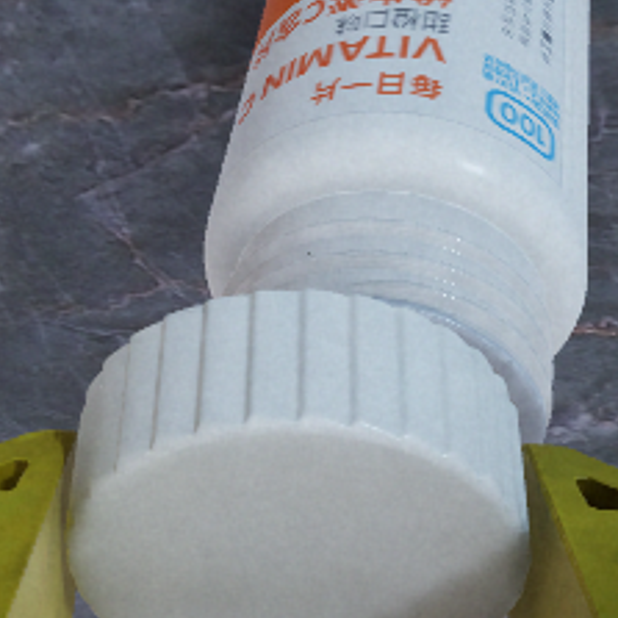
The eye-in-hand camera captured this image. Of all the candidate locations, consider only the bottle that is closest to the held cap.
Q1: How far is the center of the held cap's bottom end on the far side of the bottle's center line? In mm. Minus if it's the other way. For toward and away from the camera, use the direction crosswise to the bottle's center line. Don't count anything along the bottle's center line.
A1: -9

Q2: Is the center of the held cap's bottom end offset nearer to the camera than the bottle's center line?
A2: yes

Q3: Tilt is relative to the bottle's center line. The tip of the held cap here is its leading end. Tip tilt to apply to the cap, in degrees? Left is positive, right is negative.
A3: -7°

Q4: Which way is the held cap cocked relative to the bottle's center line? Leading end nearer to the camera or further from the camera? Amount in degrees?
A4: further, 2°
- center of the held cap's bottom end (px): (298, 441)
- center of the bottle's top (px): (371, 422)
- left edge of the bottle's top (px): (201, 394)
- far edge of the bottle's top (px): (353, 521)
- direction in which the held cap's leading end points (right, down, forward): [0.05, -0.69, 0.73]
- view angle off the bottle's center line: 51°
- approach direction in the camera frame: [0.17, -0.69, 0.70]
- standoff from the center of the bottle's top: 11 mm
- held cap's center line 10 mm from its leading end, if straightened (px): (282, 528)
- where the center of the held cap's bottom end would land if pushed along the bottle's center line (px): (313, 354)
